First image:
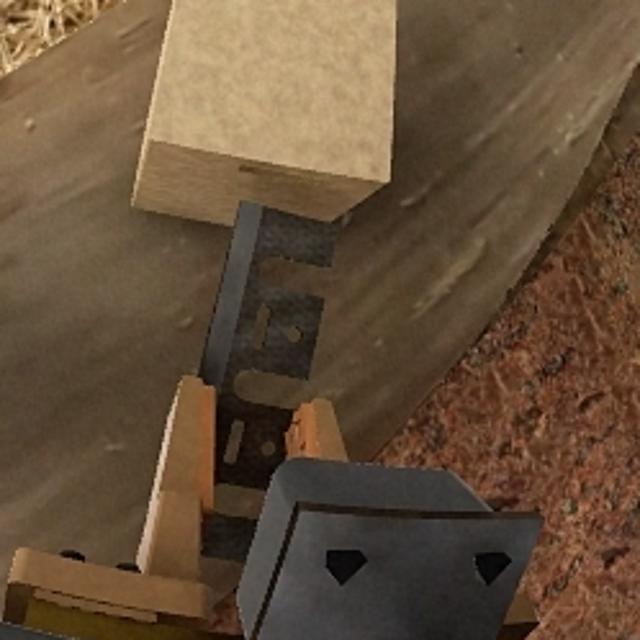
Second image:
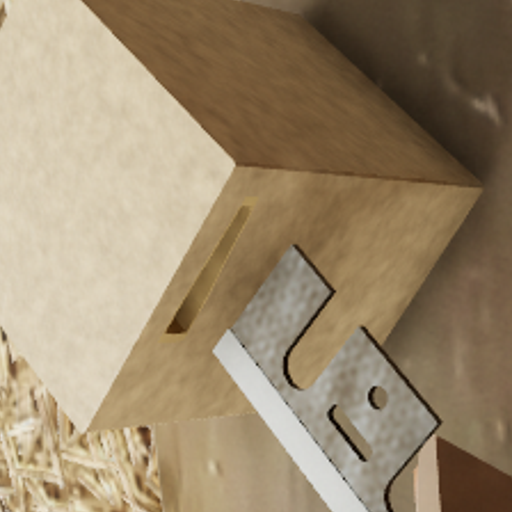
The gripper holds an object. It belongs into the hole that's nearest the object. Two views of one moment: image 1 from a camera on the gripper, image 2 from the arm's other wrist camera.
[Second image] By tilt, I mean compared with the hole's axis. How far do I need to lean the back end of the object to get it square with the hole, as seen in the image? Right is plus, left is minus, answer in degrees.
3°

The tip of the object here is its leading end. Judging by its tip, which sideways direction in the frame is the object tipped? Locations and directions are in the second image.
Right

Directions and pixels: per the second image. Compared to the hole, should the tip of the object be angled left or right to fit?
Left.

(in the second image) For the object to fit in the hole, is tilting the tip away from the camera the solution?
Yes

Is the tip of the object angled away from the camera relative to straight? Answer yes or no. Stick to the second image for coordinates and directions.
no

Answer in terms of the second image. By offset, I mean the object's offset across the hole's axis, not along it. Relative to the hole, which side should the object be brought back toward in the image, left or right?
Left

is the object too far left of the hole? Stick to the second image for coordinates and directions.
no

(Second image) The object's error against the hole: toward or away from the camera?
Away

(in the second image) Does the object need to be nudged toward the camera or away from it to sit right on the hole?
Toward it

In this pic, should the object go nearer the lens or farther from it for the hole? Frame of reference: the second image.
Nearer
